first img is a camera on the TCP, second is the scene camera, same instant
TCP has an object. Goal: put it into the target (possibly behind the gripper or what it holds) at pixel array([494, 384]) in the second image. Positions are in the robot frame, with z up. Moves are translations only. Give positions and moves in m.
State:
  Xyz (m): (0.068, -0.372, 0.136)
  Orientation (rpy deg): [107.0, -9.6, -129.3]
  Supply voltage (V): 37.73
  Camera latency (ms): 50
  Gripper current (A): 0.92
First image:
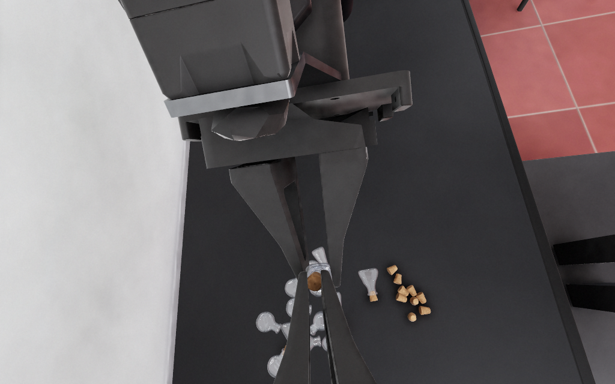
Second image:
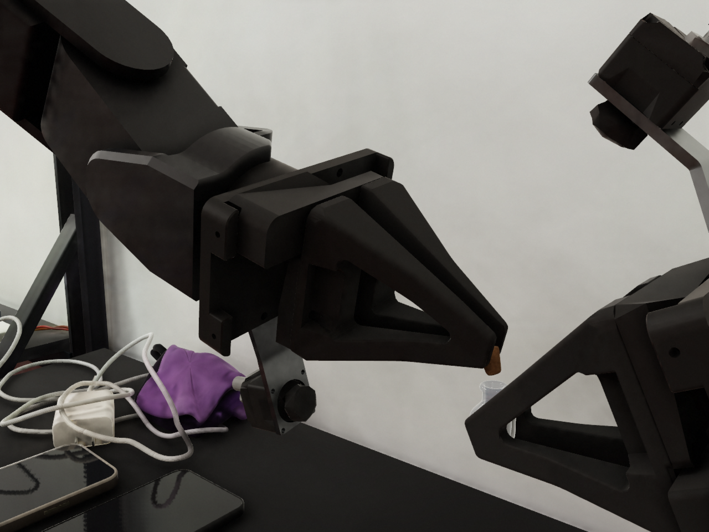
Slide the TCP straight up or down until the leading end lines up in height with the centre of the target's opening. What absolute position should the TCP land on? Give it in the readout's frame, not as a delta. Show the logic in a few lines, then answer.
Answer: Now at (0.068, -0.372, 0.136)
Move by (0.000, 0.000, -0.004)
x: 0.068 + 0.000 = 0.068
y: -0.372 + 0.000 = -0.372
z: 0.136 - 0.004 = 0.132
Answer: (0.068, -0.372, 0.132)
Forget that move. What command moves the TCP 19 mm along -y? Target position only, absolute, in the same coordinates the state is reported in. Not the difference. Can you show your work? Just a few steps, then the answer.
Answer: Now at (0.068, -0.372, 0.136)
Move by (0.000, -0.019, 0.000)
x: 0.068 + 0.000 = 0.068
y: -0.372 - 0.019 = -0.391
z: 0.136 + 0.000 = 0.136
Answer: (0.068, -0.391, 0.136)
